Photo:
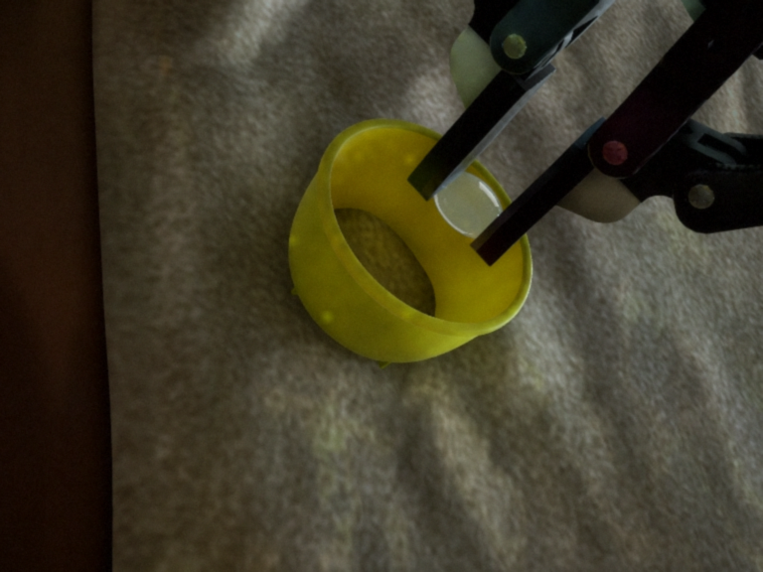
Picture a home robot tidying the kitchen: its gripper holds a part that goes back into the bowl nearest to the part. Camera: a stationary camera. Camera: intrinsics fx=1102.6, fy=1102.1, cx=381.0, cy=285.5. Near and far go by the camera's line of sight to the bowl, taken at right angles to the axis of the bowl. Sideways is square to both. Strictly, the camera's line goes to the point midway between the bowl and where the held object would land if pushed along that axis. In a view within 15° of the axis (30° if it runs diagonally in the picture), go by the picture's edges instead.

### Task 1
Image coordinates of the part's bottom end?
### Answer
[460, 212]
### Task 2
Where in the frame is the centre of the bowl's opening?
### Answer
[432, 220]
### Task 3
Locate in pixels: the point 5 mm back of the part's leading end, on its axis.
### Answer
[472, 199]
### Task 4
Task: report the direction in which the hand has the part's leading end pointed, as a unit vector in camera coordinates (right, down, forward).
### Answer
[-0.56, 0.57, 0.60]
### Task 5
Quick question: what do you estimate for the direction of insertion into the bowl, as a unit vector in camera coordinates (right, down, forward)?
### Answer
[-0.52, 0.49, 0.70]
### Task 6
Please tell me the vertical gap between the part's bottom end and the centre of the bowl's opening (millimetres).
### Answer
2
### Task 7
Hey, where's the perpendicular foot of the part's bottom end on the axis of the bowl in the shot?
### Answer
[438, 214]
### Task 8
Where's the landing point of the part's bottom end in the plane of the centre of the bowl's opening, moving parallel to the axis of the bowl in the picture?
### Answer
[454, 218]
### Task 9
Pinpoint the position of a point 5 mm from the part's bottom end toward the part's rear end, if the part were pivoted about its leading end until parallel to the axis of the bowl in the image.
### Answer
[472, 201]
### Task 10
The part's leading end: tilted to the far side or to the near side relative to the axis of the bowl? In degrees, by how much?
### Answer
8° to the near side
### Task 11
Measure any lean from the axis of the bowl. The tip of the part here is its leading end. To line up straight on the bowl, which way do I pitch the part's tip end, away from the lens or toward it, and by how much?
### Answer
Away from the lens, 8°
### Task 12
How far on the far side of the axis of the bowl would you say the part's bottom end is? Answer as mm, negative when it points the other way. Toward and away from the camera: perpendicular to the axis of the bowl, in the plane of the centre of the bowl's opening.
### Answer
+6
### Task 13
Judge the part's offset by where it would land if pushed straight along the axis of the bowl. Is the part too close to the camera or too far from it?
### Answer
Too far
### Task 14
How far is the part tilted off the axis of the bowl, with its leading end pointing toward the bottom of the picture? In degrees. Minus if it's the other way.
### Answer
+1
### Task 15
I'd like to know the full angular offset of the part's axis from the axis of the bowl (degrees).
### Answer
8
